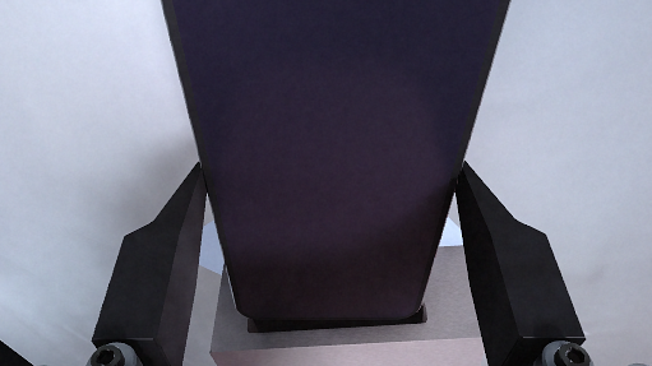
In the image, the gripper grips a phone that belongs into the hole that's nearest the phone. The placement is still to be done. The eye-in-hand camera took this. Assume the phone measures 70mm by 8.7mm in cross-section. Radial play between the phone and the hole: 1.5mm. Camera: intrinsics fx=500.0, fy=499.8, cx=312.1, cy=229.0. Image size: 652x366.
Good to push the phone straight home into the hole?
No. Swing the phone's rear end 6.9 degrees left, pivoting on its leading end. Move the phone 2.8 mm right and 2.4 mm farther from the camera. Then push it straight in.
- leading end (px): (327, 312)
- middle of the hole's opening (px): (335, 315)
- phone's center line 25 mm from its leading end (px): (328, 275)
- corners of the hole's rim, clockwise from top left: (249, 309), (424, 297), (428, 323), (246, 333)
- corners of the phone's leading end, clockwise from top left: (250, 303), (405, 303), (407, 321), (248, 321)
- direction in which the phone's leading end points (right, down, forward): [0.01, 0.64, 0.76]
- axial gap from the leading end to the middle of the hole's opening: 7.6 mm
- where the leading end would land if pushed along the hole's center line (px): (329, 322)
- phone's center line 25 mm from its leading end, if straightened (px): (319, 275)
